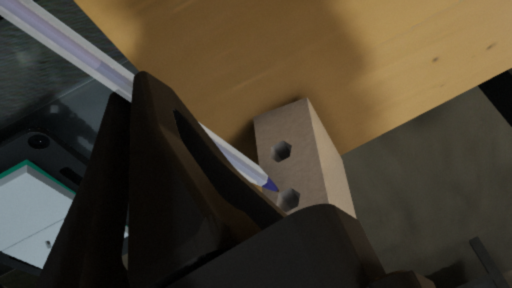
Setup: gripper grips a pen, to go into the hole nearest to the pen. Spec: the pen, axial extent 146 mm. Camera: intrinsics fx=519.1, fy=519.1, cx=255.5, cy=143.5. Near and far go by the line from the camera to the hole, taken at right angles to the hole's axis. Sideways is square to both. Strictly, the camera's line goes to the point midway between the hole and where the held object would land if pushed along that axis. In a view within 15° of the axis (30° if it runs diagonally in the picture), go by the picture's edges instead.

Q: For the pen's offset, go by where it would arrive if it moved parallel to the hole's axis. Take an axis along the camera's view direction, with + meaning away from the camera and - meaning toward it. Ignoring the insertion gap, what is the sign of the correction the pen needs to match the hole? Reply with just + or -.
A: -
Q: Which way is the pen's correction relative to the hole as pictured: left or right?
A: Right
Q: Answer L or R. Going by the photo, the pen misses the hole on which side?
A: L
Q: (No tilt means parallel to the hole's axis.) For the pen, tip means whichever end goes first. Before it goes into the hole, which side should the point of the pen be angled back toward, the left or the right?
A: It should be angled back toward the left.
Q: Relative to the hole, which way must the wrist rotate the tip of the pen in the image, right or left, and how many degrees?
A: Left, 10 degrees
